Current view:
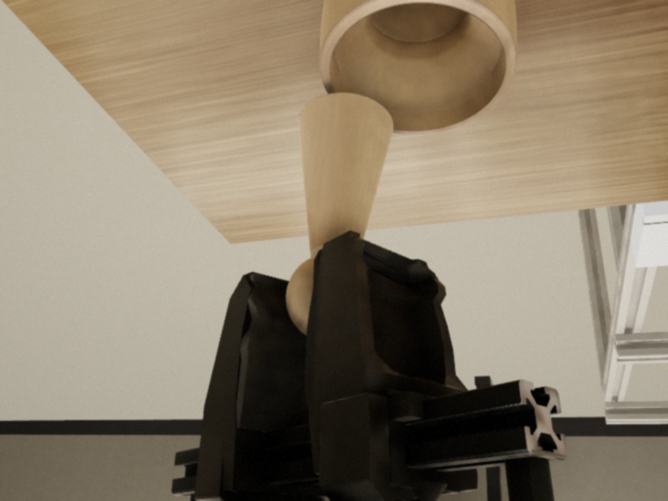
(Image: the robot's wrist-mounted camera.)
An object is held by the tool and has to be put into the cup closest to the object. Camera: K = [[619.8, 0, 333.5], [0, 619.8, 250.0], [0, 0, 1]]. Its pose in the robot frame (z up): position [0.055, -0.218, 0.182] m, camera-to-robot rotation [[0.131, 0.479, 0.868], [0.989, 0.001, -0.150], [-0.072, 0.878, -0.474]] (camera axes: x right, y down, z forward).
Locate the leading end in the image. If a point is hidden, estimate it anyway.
[345, 124]

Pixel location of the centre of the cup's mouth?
[416, 73]

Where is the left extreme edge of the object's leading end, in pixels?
[298, 122]

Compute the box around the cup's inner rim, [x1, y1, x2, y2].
[329, 1, 505, 129]

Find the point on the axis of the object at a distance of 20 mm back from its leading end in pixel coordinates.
[340, 188]

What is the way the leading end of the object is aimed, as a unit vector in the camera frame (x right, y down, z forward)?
[0.08, -0.88, 0.47]

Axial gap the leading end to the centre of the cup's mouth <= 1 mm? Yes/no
No

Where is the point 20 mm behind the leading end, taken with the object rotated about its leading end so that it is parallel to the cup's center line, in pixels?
[340, 188]

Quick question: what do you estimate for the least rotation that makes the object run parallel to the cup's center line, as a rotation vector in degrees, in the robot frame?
[0, 0, 0]

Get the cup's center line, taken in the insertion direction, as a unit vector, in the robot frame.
[0.00, 0.00, -1.00]

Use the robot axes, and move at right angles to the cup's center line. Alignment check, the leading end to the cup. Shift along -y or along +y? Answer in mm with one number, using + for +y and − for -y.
18.5

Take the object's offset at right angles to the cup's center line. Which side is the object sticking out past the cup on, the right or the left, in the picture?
left

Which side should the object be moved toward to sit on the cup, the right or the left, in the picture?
right

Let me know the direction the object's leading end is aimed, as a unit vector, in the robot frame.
[-0.01, 0.01, -1.00]

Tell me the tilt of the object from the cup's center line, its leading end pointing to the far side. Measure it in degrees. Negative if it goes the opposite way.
-1

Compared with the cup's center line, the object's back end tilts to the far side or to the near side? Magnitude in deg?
1° to the far side

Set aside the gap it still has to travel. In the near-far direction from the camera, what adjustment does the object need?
Move it nearer the camera.
